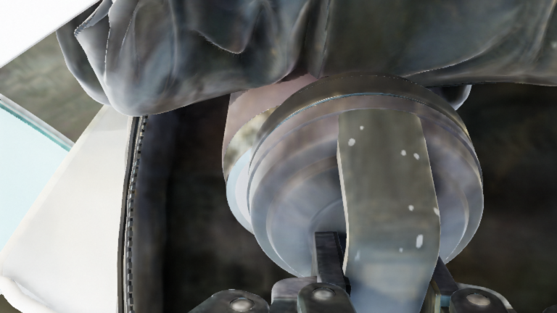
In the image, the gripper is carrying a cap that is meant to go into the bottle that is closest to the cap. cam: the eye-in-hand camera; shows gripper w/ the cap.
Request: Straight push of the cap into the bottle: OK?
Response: No. Swing the cap's tail end 3° farther from the camera, pivoting on its leading end. Shift the cap 15 mm left and 31 mm farther from the camera. Then guide it straight in.
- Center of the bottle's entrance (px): (319, 196)
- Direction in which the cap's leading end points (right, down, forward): [0.02, -0.65, 0.76]
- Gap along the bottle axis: 8 mm
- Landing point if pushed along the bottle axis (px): (355, 138)
